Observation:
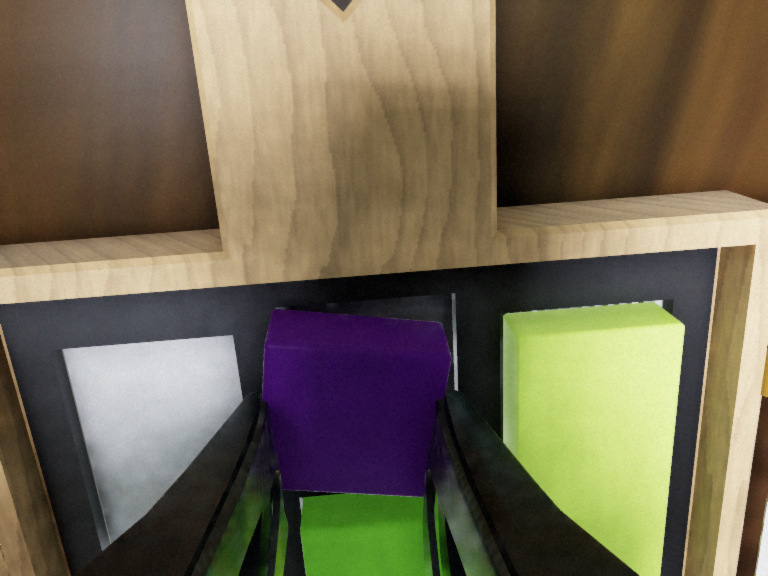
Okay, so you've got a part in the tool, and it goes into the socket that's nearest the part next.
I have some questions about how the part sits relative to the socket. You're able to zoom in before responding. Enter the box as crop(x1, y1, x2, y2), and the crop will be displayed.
crop(160, 200, 530, 570)
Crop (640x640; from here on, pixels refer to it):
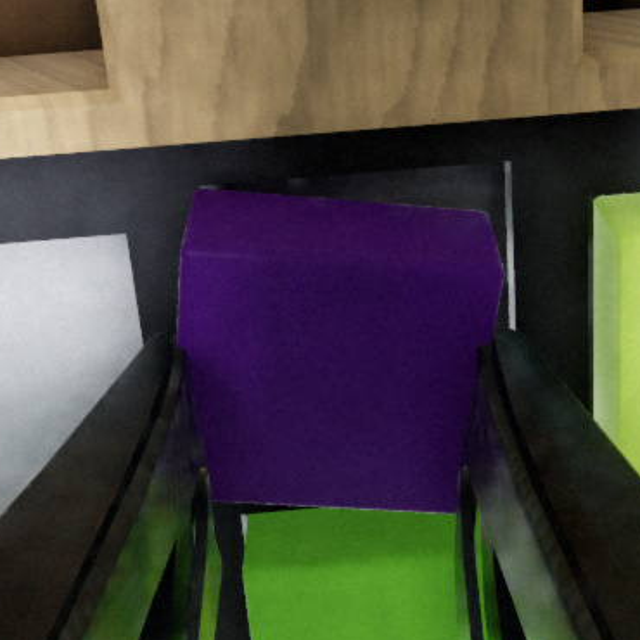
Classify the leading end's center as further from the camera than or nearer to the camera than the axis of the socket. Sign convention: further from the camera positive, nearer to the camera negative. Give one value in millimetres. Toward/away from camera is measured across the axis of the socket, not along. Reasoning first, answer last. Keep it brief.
Leading end at (329, 320), socket at (366, 313)
Gap along the axis ≈ 2.2 mm
Pushed straight in, it lands at (329, 310)
Its miss has a component of 5.7 px nearer to the camera
Scale that way ≈ 9.1 px/mm
Offset = 5.7 / 9.1 = 0.6 mm
Answer: -0.6
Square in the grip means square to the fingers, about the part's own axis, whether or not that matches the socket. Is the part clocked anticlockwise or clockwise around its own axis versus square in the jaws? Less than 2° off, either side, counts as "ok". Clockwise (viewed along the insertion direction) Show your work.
Across its leading end, its midline runs from (187, 310) to (467, 330)
Square in the fingers, that would run from (187, 323) to (469, 317)
So it's rolled about 6° clockwise
Answer: clockwise
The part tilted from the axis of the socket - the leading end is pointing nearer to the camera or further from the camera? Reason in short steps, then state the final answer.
Leading end at (329, 320)
10 mm back along its center line: (330, 384)
If it were straight, that would be at (330, 373)
The difference has a component of 11.2 px further from the camera
At about 9.94 px/mm, that's 11.2 / 9.94 = 1.1 mm
Its tail end leans asin(1.1 / 10) = 6° that way, so its leading end points nearer to the camera
Answer: nearer
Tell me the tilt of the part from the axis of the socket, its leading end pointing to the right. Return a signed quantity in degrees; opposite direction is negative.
1
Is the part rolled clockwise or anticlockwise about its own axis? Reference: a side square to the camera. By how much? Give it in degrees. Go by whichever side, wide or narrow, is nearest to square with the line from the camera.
6° clockwise
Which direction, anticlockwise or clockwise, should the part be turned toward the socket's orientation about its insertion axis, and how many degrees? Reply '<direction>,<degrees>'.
anticlockwise,10
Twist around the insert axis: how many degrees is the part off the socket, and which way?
10°, clockwise
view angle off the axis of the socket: 27°
